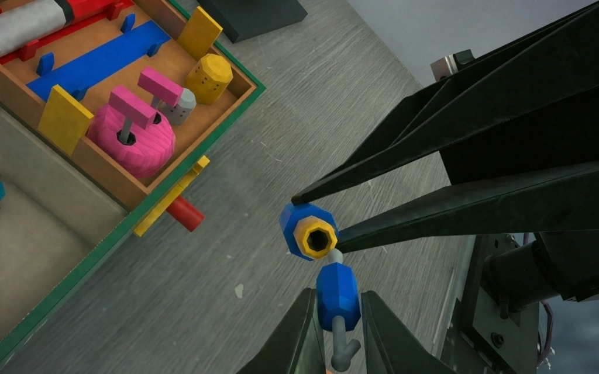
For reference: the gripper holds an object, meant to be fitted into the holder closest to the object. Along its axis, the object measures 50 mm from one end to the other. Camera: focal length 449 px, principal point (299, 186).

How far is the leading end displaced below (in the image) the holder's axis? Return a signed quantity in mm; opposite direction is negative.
2.5
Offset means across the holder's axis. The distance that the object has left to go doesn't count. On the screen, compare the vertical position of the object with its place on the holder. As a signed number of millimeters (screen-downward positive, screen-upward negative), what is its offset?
+2.5 mm
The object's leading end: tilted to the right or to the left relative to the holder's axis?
right
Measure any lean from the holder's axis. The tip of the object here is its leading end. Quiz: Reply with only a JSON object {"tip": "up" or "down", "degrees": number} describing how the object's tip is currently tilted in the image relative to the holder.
{"tip": "up", "degrees": 14}
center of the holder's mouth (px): (318, 241)
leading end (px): (334, 250)
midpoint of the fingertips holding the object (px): (334, 285)
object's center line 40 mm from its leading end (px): (339, 335)
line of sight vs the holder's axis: 12°
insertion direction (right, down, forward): [-0.07, -0.05, 1.00]
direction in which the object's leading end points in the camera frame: [0.05, -0.28, 0.96]
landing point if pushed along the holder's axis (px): (333, 249)
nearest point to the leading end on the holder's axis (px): (318, 242)
